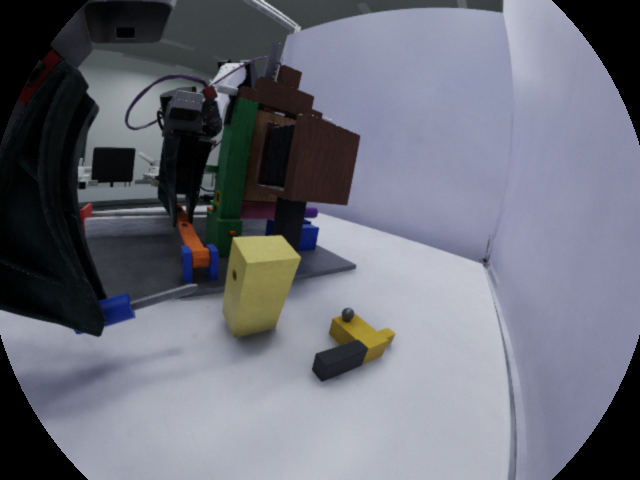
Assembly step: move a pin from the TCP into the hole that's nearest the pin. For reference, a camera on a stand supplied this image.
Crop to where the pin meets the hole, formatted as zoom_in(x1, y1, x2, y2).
zoom_in(160, 230, 270, 340)
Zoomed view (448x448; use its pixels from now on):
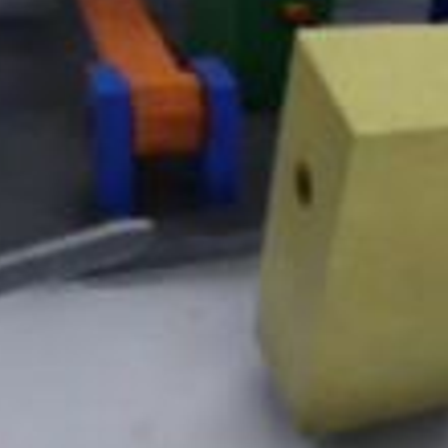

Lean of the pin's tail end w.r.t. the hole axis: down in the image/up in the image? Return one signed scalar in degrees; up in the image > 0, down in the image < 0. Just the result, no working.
-10

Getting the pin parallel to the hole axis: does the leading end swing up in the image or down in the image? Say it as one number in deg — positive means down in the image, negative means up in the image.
+10

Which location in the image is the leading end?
[153, 228]

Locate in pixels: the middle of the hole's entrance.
[303, 183]

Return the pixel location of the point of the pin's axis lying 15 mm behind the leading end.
[60, 256]

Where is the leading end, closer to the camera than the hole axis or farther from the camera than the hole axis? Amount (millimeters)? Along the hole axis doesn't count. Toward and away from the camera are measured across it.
4.6 mm farther

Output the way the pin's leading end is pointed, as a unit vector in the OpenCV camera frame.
[0.73, -0.21, 0.65]

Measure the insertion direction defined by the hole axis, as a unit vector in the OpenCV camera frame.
[0.75, -0.04, 0.66]

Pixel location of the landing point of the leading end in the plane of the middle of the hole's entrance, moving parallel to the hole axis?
[297, 210]

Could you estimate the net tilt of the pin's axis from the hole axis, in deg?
10
